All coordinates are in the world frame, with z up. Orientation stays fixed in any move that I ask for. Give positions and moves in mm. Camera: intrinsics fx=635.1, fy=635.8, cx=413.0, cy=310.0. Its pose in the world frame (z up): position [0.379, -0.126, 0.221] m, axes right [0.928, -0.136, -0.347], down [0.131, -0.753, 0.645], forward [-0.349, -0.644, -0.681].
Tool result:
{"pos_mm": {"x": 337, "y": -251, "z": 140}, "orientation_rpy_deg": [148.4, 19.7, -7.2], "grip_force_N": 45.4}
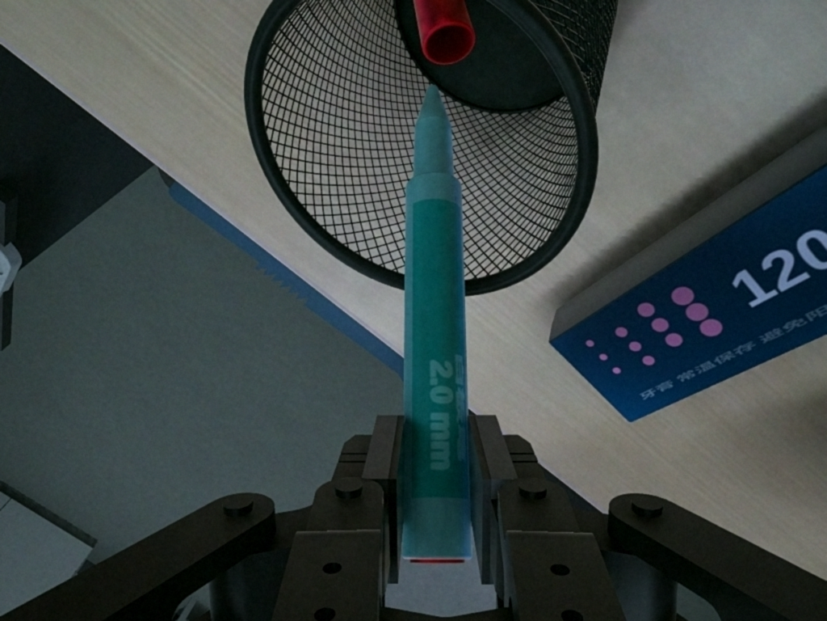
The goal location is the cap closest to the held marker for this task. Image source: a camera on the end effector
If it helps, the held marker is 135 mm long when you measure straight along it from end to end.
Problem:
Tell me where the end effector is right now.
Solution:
{"x": 337, "y": -251, "z": 140}

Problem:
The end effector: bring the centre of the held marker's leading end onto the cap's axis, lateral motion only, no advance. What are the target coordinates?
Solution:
{"x": 344, "y": -247, "z": 138}
